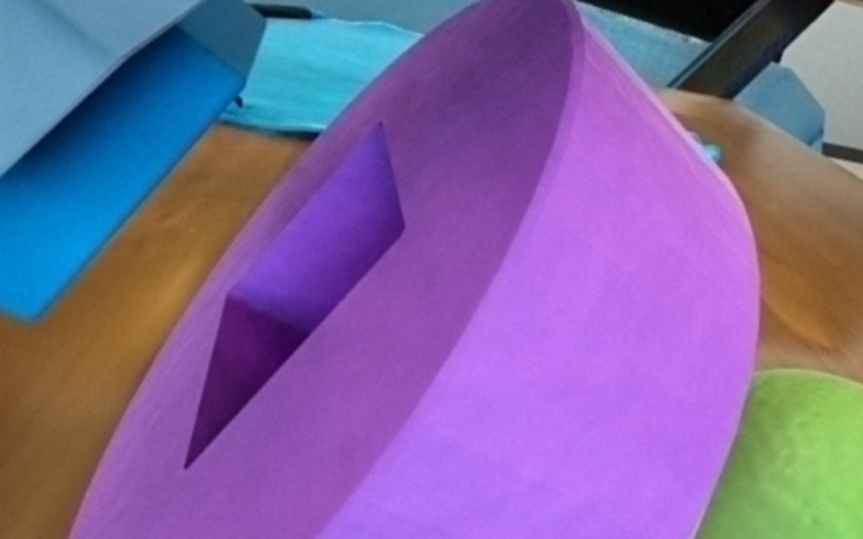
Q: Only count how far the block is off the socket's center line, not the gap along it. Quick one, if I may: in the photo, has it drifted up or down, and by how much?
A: Up, 3.6 mm
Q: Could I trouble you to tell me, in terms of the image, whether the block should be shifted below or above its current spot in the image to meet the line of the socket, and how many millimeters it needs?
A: Below, 3.6 mm
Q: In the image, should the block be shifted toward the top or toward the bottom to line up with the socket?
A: Toward the bottom
